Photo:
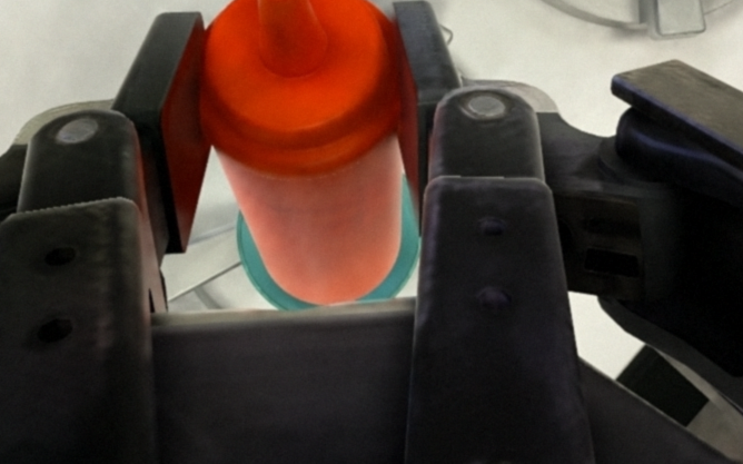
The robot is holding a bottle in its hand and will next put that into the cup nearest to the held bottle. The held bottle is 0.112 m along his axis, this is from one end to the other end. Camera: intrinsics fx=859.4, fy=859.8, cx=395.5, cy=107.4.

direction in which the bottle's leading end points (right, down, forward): [-0.01, 0.44, 0.90]
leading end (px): [330, 236]
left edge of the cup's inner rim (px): [240, 232]
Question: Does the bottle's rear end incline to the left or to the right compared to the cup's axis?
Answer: left
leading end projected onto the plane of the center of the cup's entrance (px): [329, 229]
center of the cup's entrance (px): [330, 231]
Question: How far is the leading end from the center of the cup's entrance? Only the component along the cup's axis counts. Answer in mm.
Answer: Can't tell exactly when looking along the axis: about 0 to 15 mm. A side view would settle it.
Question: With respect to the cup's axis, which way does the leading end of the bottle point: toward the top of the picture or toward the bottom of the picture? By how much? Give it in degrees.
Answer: 26 degrees down
